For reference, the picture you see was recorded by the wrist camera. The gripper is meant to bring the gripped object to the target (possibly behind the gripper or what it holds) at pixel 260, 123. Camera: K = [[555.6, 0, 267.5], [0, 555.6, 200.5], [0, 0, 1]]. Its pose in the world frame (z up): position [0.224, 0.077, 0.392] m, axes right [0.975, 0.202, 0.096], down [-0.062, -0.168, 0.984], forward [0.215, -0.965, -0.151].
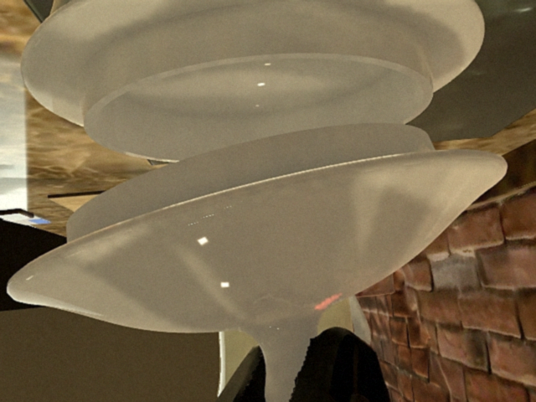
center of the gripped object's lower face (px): x=252, y=193
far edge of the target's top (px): x=262, y=161
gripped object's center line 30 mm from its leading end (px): x=287, y=334
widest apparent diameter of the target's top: 348 px
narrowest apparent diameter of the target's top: 106 px
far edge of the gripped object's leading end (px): x=257, y=221
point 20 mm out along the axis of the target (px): x=268, y=212
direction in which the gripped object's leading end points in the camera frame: [-0.24, -0.95, 0.19]
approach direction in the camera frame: [-0.10, -0.98, 0.15]
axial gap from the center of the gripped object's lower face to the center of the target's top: 16.3 mm
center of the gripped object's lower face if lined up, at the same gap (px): x=267, y=195
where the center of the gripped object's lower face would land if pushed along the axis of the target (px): x=245, y=119
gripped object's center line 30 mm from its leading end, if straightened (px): x=266, y=338

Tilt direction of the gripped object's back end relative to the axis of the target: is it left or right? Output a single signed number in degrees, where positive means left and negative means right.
-8

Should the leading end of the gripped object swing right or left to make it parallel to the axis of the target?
right

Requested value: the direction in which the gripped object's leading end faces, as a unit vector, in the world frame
[-0.13, -0.07, -0.99]

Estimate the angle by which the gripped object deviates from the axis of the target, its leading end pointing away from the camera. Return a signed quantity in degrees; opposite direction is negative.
2

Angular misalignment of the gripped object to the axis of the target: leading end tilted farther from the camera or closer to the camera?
farther

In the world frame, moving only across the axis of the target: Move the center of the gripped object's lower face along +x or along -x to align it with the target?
+x

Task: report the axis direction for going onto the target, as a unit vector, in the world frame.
[0.00, 0.00, -1.00]

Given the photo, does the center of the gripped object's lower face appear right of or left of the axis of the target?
left

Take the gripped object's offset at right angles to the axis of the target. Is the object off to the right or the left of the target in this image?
The left

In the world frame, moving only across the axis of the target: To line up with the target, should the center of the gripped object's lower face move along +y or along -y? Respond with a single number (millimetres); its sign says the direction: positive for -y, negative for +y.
3.4

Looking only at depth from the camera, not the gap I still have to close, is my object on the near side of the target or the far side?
It's on the near side.

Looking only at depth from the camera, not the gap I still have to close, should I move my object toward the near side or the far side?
Toward the far side.
